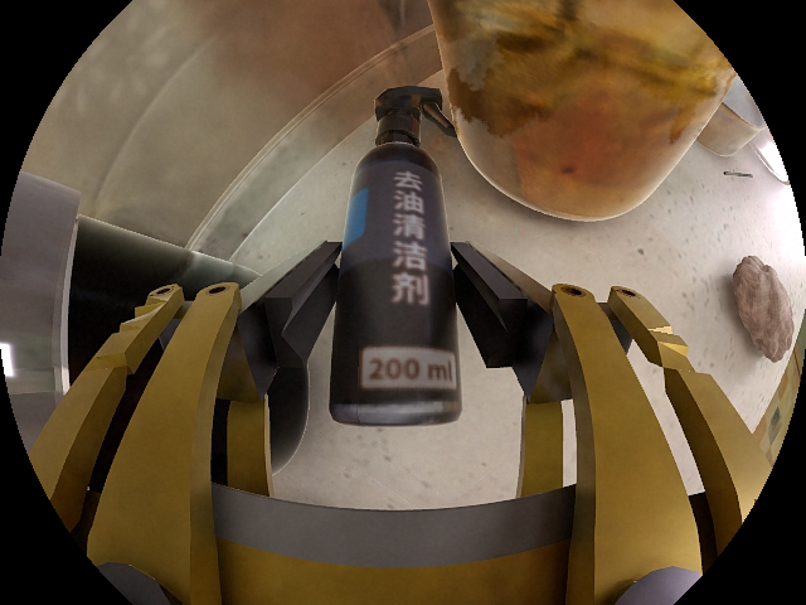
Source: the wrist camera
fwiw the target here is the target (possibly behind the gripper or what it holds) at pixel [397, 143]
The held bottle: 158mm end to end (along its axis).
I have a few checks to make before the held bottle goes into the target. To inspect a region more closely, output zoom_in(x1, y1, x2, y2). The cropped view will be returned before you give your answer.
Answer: zoom_in(290, 90, 450, 250)
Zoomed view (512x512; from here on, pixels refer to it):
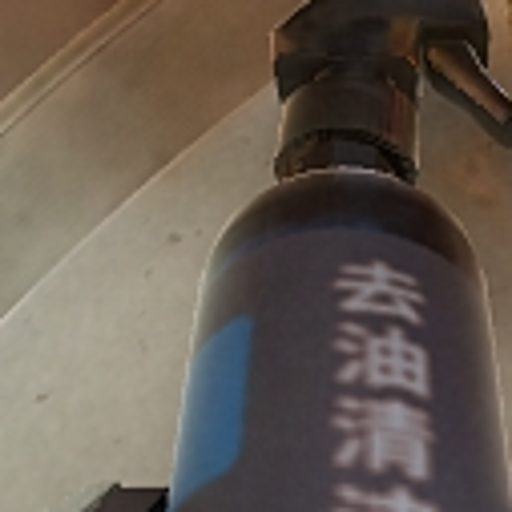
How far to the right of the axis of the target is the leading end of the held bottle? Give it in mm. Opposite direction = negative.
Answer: -0.3
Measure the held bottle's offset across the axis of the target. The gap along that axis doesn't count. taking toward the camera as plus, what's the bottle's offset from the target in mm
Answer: +4.1 mm
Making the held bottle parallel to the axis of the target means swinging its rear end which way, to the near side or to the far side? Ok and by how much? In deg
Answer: 16 degrees to the far side
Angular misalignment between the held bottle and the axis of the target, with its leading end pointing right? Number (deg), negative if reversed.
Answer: -3
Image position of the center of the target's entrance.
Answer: [346, 174]
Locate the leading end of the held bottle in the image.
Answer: [344, 180]
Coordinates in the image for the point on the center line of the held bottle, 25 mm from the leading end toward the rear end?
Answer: [343, 256]
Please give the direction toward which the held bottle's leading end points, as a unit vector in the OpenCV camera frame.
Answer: [-0.01, -0.92, 0.39]
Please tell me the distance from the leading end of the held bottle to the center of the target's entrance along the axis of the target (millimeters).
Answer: 5.2
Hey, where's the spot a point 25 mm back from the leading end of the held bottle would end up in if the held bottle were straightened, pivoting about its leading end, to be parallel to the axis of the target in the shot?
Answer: [335, 280]
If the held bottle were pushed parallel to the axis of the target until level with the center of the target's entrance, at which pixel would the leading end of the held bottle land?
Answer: [346, 161]
